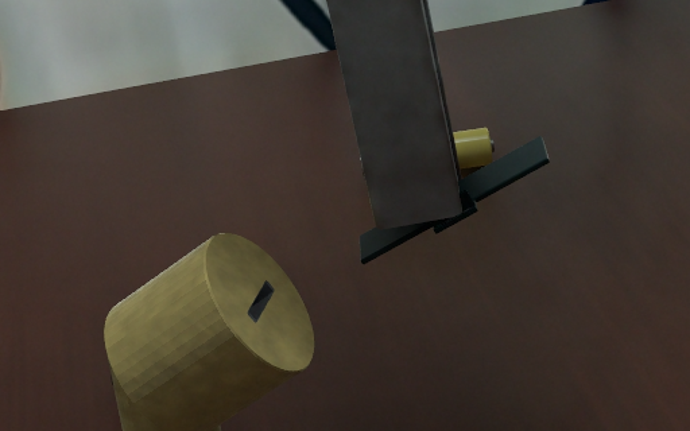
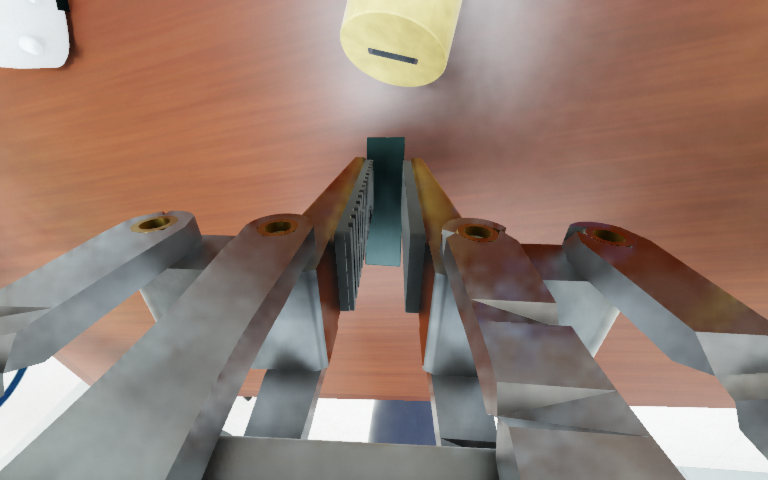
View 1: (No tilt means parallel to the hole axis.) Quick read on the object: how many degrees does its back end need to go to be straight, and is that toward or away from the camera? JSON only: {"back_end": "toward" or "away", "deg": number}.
{"back_end": "toward", "deg": 14}
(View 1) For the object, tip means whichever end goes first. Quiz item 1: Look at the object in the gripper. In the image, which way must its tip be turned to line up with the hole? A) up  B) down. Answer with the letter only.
B
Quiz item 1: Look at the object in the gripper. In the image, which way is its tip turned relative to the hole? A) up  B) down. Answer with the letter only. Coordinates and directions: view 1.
A
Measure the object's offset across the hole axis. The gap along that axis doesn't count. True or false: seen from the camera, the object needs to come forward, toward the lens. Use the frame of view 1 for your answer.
True
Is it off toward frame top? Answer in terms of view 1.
No
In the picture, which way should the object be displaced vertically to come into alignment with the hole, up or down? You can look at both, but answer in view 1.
Up
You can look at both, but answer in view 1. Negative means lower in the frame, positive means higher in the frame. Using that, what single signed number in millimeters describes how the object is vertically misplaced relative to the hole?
-4 mm
